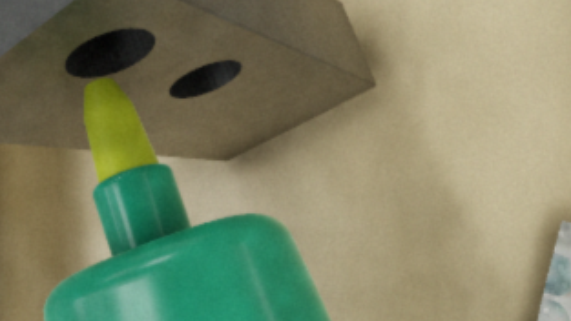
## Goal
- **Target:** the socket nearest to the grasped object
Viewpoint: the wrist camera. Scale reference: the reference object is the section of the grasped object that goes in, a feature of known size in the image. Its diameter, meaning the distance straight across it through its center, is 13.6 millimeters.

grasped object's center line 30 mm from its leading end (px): (156, 255)

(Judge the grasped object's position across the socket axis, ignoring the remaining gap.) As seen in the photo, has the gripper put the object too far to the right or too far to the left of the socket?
It has put it too far to the left.

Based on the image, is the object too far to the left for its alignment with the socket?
Yes
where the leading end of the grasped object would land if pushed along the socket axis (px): (95, 73)
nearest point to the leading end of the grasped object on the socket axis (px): (114, 65)
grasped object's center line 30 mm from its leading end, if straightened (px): (156, 254)

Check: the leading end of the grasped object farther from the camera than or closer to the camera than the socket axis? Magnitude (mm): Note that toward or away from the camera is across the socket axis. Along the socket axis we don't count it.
farther, 4.9 mm
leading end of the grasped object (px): (99, 83)
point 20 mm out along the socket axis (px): (150, 169)
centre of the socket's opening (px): (110, 54)
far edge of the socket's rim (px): (116, 72)
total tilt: 3°
